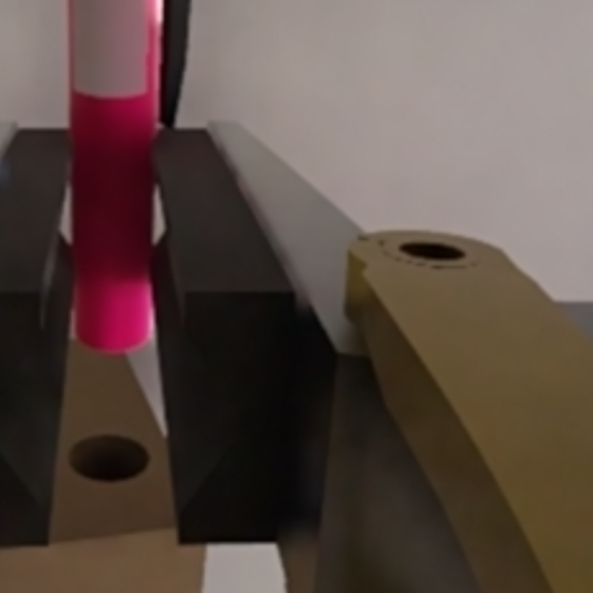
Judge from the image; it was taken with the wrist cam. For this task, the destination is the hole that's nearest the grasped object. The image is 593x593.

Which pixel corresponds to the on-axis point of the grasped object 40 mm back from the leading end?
(113, 56)
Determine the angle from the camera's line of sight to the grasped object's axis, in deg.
55°
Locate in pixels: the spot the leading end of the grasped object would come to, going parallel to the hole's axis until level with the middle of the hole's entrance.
(109, 458)
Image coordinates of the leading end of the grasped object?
(112, 329)
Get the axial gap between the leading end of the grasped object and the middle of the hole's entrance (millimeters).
22.3 mm
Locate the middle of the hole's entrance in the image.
(108, 457)
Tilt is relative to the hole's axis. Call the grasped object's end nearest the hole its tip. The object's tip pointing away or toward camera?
away
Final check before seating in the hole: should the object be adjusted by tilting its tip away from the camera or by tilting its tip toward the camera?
It should be adjusted by tilting its tip 7° toward the camera.
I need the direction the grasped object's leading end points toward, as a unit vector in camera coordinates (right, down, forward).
[-0.01, 0.81, 0.59]
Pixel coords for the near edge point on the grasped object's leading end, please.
(111, 352)
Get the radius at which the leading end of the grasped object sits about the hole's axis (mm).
0.3 mm
